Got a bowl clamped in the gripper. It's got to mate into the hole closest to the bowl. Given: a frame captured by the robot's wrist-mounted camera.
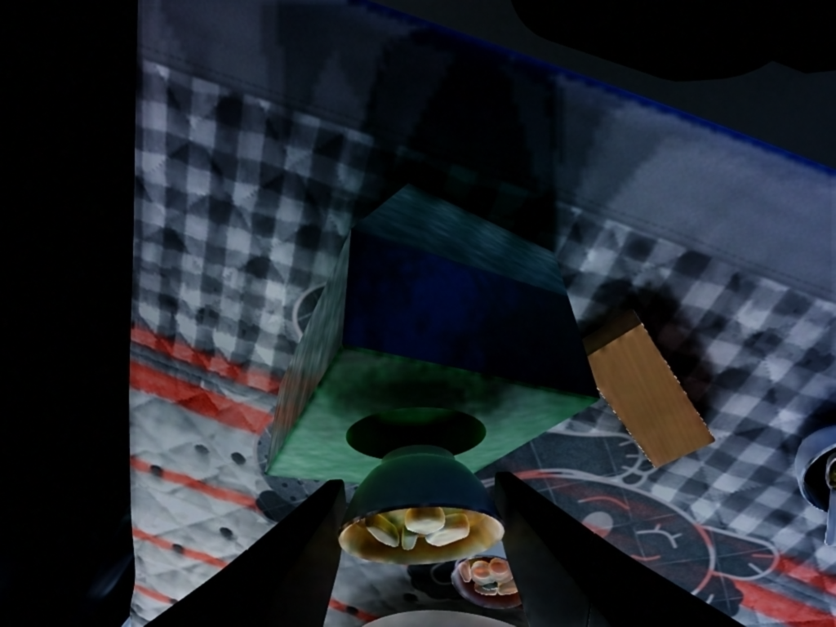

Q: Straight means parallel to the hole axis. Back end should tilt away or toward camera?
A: away
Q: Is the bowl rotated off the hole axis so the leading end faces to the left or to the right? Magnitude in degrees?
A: 0.7° left
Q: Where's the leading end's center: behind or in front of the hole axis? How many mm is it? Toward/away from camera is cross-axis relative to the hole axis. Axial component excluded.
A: 0 mm
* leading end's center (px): (418,463)
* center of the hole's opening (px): (416,437)
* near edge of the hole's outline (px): (415,407)
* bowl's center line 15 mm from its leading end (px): (420,517)
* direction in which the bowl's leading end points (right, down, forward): [-0.05, -0.71, 0.70]
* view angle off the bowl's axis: 64.0°
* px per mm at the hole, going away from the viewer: 1.3
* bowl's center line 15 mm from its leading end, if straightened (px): (420,520)
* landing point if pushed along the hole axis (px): (417,438)
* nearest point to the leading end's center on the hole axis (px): (417,462)
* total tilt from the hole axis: 7.7°
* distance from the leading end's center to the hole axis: 1 mm
